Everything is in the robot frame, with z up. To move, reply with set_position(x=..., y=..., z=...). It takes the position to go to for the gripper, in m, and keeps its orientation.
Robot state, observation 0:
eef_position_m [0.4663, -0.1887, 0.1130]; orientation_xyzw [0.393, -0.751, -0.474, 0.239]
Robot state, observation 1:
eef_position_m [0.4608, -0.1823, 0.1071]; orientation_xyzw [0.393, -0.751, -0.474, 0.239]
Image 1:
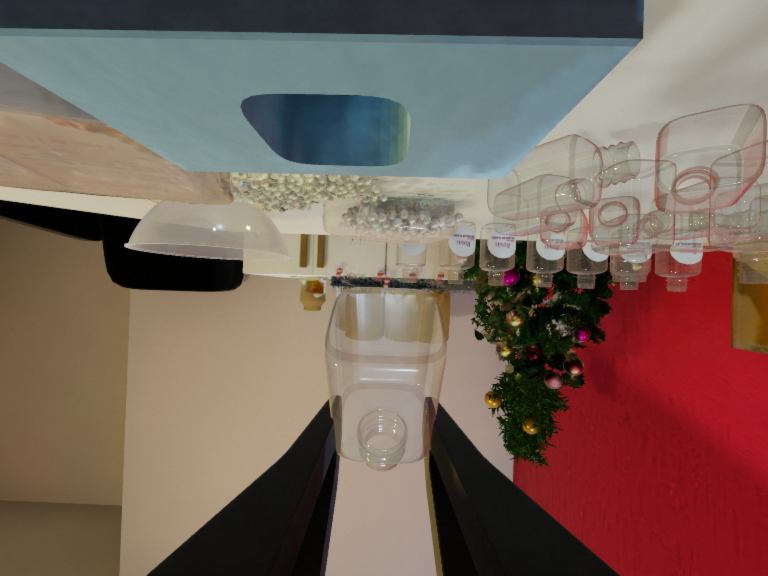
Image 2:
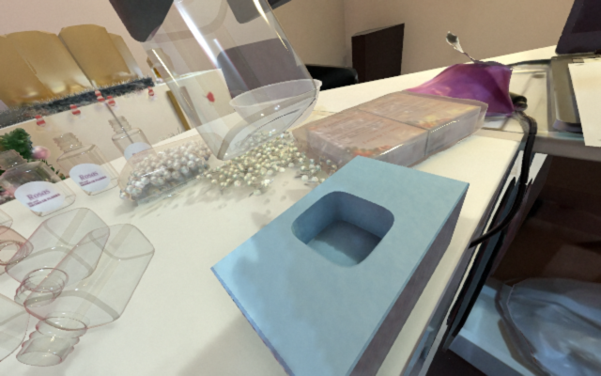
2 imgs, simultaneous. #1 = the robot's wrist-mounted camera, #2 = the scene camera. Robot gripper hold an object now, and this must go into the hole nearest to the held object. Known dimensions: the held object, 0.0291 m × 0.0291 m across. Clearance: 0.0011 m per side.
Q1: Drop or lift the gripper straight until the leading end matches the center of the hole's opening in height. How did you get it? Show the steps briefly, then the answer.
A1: Now at [0.4608, -0.1823, 0.1071]
Move by [0.0000, 0.0000, -0.0376]
x: 0.4608 + 0.0000 = 0.4608
y: -0.1823 + 0.0000 = -0.1823
z: 0.1071 - 0.0376 = 0.0695
Answer: set_position(x=0.4608, y=-0.1823, z=0.0695)
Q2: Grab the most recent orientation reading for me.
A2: [0.393, -0.751, -0.474, 0.239]
